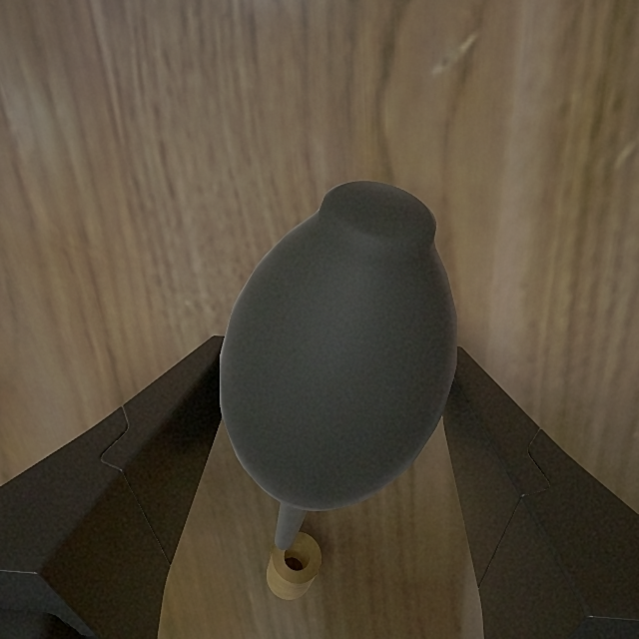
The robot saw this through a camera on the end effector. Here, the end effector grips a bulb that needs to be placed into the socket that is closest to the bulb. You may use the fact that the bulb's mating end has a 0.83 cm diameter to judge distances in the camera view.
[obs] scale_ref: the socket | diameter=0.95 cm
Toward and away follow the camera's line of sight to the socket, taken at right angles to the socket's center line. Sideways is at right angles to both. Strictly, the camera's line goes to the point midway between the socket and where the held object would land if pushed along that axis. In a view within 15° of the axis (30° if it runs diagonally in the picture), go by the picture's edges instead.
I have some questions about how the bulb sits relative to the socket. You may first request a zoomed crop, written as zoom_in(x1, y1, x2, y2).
zoom_in(210, 490, 330, 610)
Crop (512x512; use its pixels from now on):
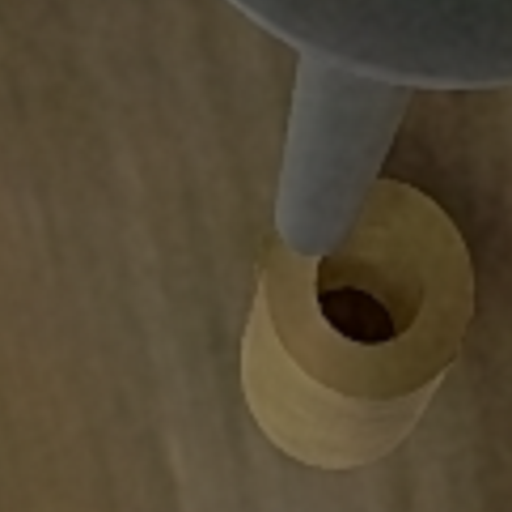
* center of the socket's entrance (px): x=370, y=284
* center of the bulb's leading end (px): x=313, y=222
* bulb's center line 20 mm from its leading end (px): x=346, y=102
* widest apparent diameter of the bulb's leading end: 82 px
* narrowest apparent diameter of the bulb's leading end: 78 px
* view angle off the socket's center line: 17°
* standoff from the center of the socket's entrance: 11.7 mm
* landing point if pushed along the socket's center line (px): x=299, y=264
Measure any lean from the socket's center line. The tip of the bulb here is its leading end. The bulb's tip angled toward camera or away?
toward
